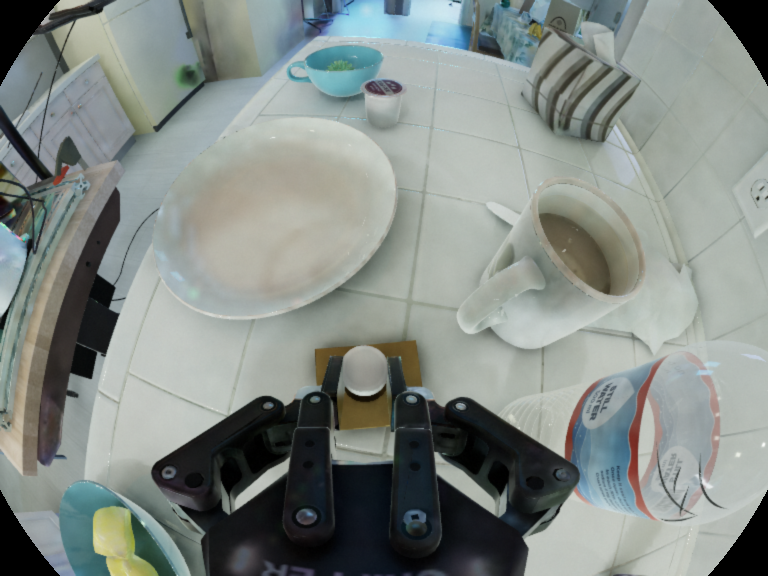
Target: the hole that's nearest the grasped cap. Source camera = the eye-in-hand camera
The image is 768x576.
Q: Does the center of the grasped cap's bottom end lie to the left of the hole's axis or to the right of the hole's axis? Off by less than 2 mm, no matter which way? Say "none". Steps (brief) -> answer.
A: Bottom at (364, 373), hole at (364, 378)
Gap along the axis ≈ 26.9 mm
Pushed straight in, it lands at (365, 379)
Its miss has a component of 0.7 px to the right
Scale that way ≈ 1.57 px/mm
Offset = 0.7 / 1.57 = 0.4 mm
Answer: none
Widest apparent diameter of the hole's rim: 48 px
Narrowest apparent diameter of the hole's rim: 47 px
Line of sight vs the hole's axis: 7°
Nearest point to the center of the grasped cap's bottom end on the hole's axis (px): (363, 372)
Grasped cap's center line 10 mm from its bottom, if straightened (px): (364, 370)
